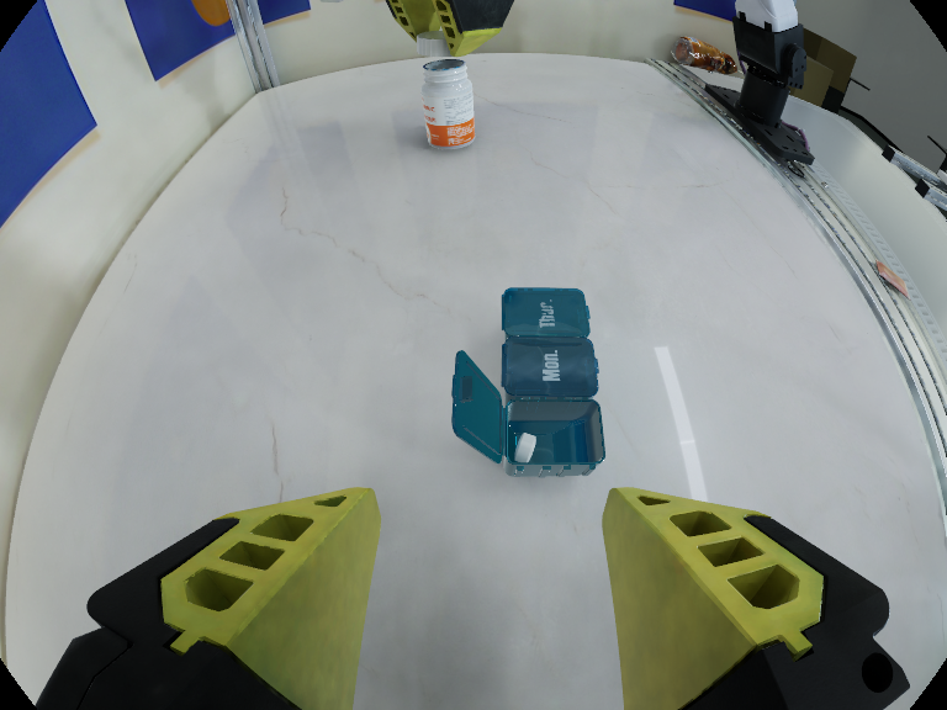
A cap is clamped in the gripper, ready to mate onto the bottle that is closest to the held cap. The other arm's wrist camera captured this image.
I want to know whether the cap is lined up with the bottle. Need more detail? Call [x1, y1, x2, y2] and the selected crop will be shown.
[390, 0, 520, 130]
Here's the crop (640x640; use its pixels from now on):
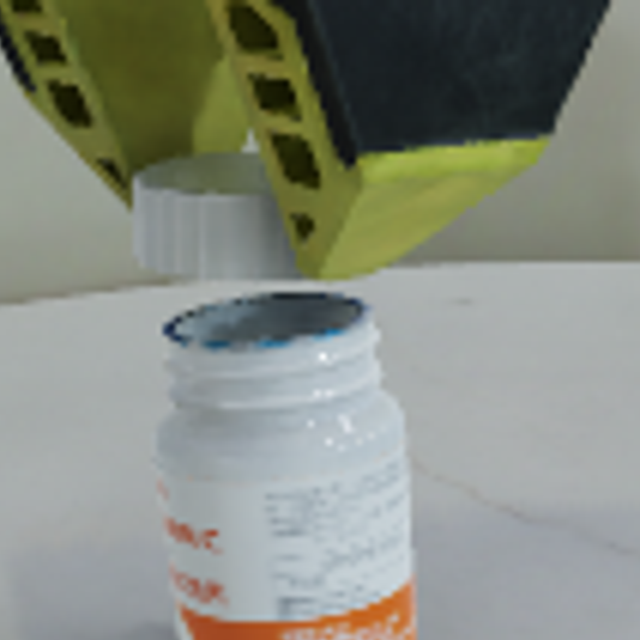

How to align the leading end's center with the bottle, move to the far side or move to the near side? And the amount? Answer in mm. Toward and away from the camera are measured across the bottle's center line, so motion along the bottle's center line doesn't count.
Can't tell exactly from this view: somewhere between 6 mm to the near side and 12 mm to the far side. I'd look again from closer, or from another side.
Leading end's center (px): (260, 253)
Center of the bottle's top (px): (267, 316)
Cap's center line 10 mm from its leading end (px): (261, 199)
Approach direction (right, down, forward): [0.05, 0.53, 0.85]
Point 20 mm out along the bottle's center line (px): (257, 209)
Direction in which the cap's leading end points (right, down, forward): [-0.05, 0.51, 0.86]
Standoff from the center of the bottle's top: 12 mm
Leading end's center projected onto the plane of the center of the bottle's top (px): (266, 315)
